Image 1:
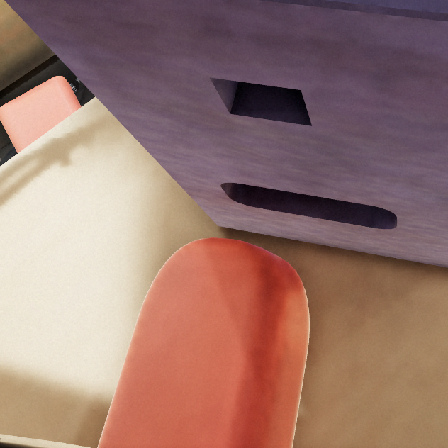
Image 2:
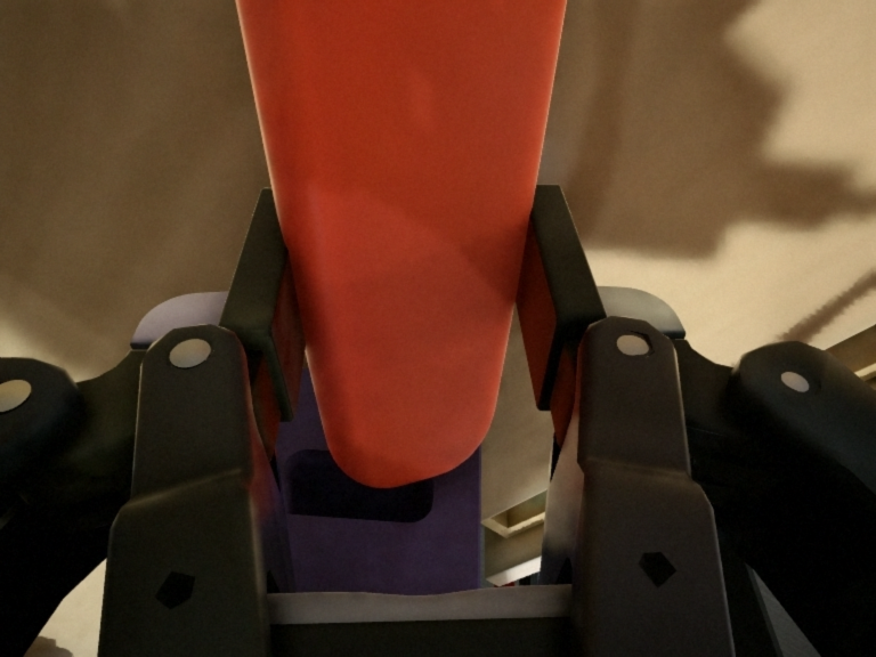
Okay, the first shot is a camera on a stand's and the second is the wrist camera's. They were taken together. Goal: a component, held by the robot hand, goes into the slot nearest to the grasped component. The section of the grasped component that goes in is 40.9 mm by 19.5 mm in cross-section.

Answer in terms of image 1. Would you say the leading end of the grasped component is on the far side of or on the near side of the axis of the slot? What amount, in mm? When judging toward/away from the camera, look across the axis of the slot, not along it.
Far side, 4.4 mm
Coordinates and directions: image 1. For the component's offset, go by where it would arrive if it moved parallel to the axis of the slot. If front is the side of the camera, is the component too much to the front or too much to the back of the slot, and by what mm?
Too much to the back, 4.4 mm.
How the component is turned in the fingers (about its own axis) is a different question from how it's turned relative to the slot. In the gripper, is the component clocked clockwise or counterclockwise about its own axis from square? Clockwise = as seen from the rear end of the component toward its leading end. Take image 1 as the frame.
Counterclockwise
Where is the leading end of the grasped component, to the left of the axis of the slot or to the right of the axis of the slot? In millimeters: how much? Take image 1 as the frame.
Left, 13.5 mm
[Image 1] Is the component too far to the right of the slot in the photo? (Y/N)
N
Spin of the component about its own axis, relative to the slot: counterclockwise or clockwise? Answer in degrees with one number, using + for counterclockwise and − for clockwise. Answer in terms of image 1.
23
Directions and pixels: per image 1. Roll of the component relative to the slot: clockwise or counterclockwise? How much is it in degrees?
Counterclockwise, 23°
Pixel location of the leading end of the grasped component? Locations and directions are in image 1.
(241, 245)
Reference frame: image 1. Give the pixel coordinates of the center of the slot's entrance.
(308, 206)
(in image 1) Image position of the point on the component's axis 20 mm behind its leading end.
(219, 333)
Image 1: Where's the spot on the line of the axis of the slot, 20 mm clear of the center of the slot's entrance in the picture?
(291, 292)
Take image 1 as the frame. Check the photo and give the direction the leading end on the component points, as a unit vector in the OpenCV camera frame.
[0.20, -0.89, 0.40]
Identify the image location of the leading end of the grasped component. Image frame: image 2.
(409, 457)
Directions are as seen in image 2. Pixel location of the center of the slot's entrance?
(356, 484)
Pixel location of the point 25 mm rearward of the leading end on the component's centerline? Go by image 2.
(409, 391)
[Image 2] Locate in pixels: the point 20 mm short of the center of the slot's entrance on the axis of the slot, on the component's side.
(351, 437)
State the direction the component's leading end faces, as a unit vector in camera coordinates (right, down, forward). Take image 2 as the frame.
[-0.03, 0.74, 0.67]
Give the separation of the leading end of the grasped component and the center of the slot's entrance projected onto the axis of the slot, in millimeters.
11.6 mm
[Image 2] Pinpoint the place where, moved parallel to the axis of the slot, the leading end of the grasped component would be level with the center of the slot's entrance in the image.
(409, 483)
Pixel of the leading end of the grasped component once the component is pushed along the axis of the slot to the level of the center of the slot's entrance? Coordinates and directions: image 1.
(252, 198)
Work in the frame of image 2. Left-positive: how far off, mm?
-14.2 mm
